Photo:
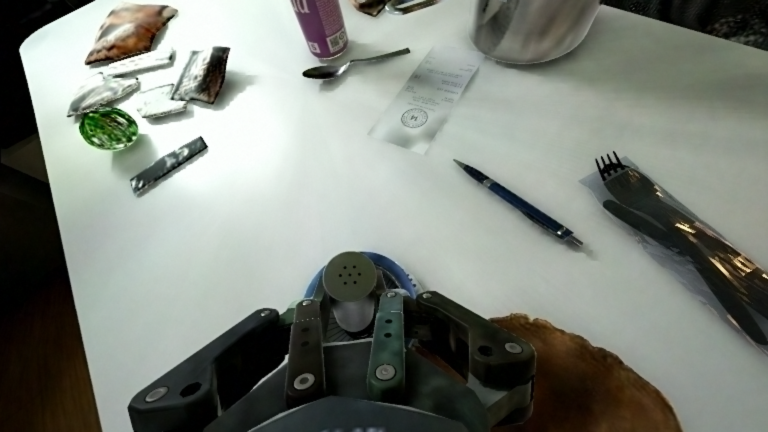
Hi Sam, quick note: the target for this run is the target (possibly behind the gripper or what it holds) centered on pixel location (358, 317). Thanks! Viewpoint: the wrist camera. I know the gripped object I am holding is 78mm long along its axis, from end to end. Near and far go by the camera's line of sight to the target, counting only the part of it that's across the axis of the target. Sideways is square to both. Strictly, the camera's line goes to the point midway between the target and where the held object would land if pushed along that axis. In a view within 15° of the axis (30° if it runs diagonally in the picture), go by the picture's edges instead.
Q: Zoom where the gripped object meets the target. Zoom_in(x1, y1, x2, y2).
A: zoom_in(240, 230, 390, 380)
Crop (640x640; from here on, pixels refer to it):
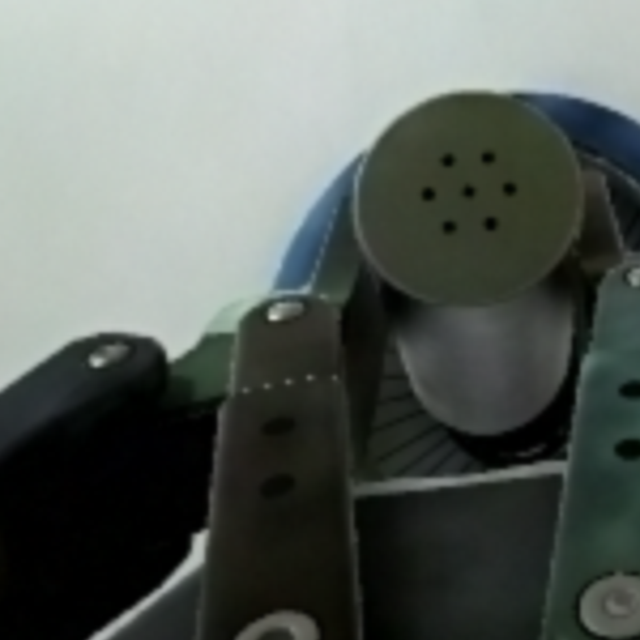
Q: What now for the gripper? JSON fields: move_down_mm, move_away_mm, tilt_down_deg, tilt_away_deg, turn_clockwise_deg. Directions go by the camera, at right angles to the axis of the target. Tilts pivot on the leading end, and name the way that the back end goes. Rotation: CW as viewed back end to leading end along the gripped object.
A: {"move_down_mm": 2.6, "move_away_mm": -4.1, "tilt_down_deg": 12, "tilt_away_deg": 8, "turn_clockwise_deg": 0}
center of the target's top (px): [506, 372]
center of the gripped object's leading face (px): [488, 347]
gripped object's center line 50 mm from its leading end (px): [477, 260]
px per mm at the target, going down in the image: 5.5
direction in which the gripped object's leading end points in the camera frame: [-0.06, 0.57, 0.82]
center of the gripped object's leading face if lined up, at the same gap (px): [500, 369]
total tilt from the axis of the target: 14°
